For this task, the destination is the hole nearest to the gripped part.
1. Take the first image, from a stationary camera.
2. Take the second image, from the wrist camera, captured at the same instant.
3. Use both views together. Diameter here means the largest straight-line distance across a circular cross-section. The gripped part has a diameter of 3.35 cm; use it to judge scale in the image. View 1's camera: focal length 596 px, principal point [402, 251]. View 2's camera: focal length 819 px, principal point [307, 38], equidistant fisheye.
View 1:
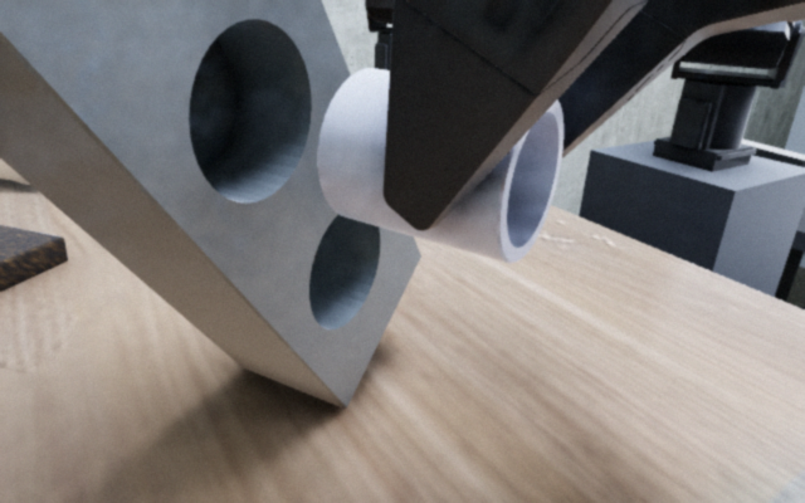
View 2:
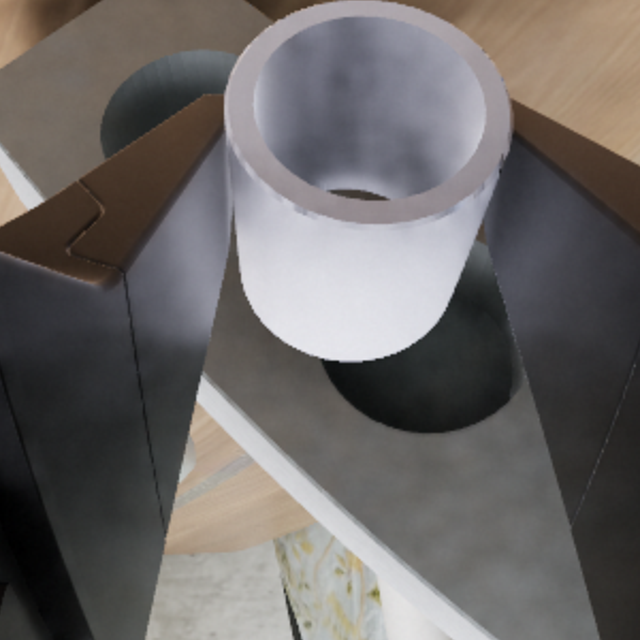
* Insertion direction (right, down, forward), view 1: [-0.88, -0.23, 0.42]
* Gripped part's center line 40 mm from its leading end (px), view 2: [370, 103]
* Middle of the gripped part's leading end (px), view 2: [348, 261]
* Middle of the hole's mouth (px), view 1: [258, 114]
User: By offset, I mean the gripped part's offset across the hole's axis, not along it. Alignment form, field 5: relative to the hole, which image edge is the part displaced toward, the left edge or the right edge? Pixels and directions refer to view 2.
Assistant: Left edge
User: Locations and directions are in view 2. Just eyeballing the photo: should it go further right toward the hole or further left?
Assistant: It should go further right.
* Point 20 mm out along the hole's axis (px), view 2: [440, 278]
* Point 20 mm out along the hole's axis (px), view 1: [334, 128]
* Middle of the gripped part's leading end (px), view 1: [363, 145]
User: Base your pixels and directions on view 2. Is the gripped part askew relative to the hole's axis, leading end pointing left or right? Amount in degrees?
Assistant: Left, 3°
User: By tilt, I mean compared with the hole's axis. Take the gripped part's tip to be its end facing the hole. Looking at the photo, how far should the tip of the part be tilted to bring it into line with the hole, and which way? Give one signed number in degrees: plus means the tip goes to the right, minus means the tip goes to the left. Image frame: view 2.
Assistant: 3°
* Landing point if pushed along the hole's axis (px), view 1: [295, 132]
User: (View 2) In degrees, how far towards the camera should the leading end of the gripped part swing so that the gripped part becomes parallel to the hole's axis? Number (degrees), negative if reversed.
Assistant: -1
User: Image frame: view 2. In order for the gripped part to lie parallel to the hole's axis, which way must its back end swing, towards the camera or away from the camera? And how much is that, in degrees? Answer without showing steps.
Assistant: Towards, 1°
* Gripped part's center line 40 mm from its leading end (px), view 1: [531, 180]
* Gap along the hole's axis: 18.9 mm
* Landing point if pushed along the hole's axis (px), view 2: [347, 307]
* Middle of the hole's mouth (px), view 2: [428, 326]
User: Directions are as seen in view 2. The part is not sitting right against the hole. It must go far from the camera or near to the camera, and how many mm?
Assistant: Near to the camera, by 1.6 mm.
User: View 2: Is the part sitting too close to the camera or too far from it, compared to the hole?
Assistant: Too far
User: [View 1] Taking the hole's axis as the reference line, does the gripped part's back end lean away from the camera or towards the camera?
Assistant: Towards
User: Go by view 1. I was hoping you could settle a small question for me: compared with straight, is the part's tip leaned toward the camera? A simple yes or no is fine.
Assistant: No
